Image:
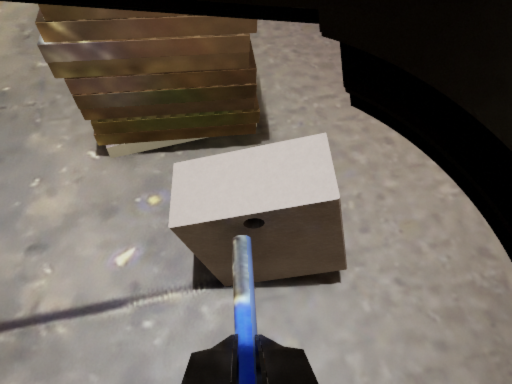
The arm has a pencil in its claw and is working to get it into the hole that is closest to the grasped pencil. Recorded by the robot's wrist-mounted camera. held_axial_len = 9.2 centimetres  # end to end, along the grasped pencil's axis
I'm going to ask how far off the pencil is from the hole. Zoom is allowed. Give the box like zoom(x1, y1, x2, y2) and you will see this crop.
zoom(180, 190, 310, 320)
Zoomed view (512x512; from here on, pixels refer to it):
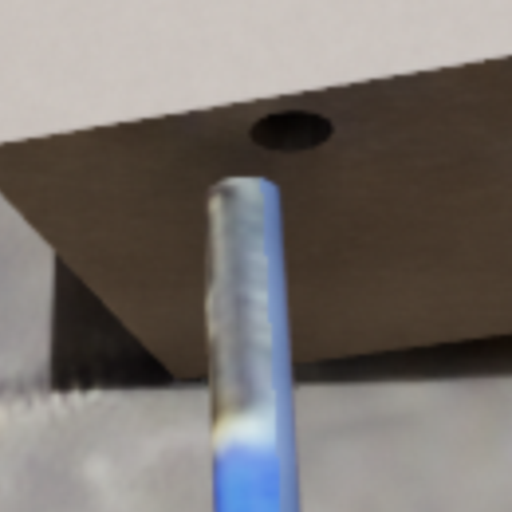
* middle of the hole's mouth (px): (291, 131)
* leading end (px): (241, 196)
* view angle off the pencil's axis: 60 degrees
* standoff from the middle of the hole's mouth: 5.2 mm
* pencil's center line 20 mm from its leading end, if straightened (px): (248, 374)
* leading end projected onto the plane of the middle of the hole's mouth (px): (240, 154)
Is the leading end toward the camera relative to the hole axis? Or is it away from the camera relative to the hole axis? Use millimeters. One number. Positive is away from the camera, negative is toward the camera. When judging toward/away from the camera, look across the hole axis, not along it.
4.6
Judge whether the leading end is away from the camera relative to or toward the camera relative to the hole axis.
away
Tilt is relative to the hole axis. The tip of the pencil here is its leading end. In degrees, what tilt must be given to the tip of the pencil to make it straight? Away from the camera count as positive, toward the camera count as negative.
-3°
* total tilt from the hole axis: 3 degrees
